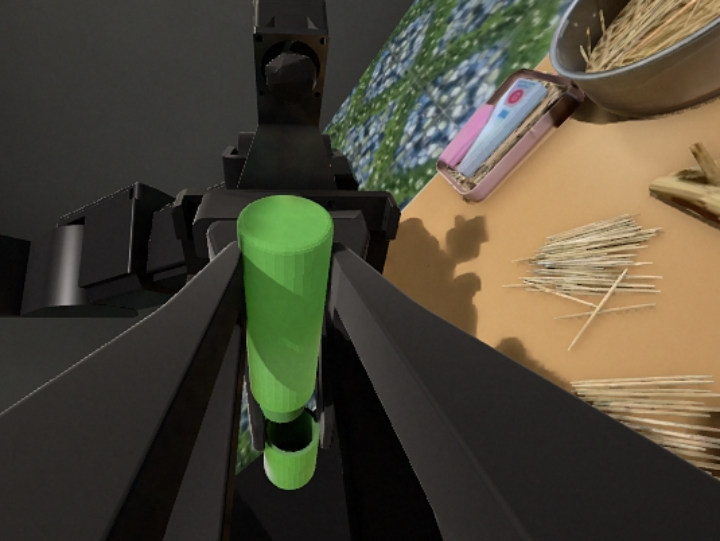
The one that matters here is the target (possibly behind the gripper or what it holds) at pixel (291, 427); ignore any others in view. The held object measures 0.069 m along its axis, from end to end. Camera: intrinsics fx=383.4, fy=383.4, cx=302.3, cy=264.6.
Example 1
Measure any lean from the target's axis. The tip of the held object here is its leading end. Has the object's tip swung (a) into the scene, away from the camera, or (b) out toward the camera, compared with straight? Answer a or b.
a

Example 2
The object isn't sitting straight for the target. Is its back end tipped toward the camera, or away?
Toward

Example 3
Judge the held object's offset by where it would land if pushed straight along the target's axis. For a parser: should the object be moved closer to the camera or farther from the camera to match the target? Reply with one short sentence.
It should be moved closer to the camera.

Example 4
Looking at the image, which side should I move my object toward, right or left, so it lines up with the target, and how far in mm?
Right, 3 mm

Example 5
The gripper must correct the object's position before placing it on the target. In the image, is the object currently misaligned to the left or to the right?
To the left
